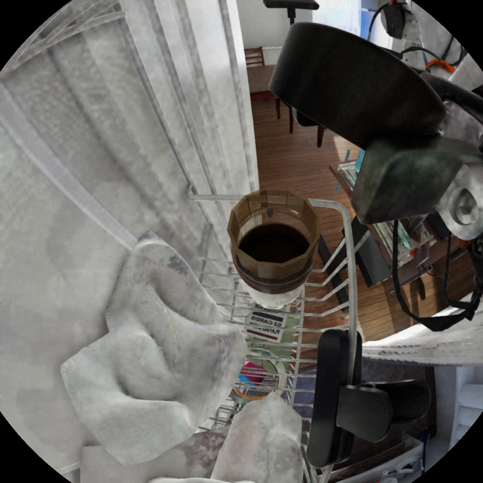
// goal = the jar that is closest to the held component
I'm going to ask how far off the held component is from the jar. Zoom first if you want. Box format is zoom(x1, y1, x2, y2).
zoom(170, 30, 460, 320)
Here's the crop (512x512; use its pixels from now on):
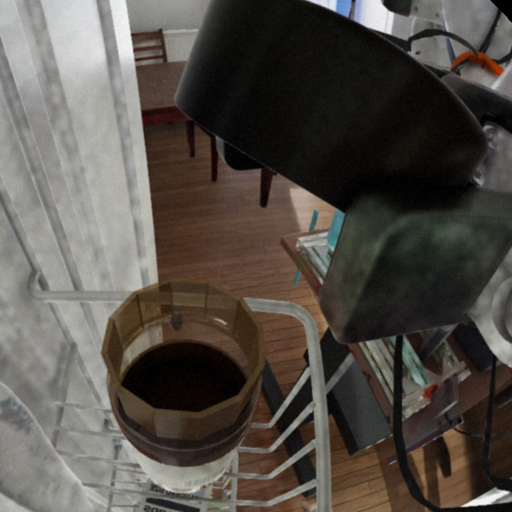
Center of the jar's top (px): (184, 339)
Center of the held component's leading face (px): (307, 154)
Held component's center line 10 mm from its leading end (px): (335, 103)
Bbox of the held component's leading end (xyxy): [173, 94, 420, 247]
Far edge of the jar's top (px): (198, 278)
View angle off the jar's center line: 32°
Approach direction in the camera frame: [0.14, 0.45, 0.88]
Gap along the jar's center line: 43 mm
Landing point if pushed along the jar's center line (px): (268, 312)
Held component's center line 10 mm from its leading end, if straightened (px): (317, 98)

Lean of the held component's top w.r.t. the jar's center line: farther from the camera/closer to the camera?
Farther

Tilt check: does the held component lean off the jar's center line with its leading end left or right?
Left

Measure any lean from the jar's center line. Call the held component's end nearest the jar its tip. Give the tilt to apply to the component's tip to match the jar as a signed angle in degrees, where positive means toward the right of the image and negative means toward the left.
+19°

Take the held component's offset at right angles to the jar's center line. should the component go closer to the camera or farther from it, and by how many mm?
closer to the camera, 12 mm

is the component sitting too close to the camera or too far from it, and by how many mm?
too far from the camera, 12 mm
